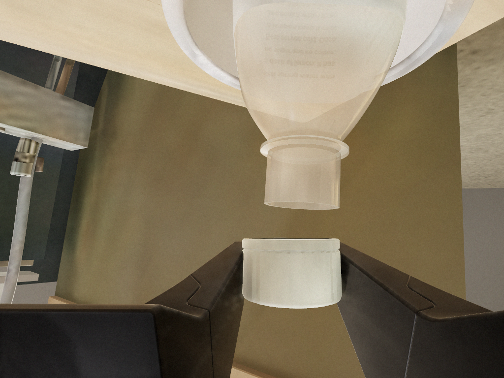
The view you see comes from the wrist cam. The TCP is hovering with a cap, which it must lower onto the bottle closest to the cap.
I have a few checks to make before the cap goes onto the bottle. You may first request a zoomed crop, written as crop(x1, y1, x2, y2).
crop(250, 150, 400, 300)
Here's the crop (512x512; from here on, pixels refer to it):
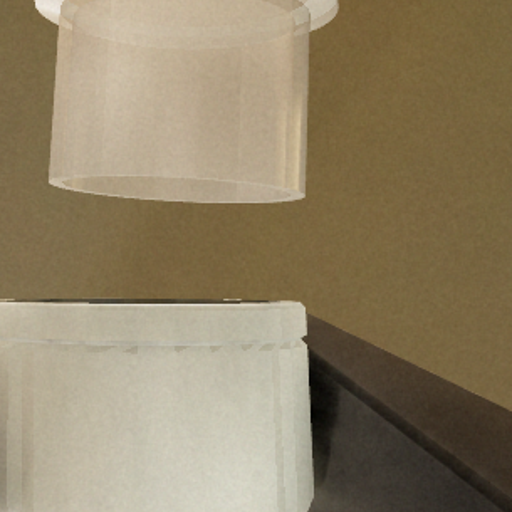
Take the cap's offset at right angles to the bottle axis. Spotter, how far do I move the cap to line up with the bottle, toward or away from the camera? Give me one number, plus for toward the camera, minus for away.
+2.4 mm
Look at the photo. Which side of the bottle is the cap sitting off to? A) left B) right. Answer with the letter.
A
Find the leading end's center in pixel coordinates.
(135, 300)
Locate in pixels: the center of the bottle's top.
(173, 190)
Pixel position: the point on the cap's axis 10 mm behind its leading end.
(137, 404)
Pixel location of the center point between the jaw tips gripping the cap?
(108, 357)
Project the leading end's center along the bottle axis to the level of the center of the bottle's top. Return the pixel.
(141, 191)
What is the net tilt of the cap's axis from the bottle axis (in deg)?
4
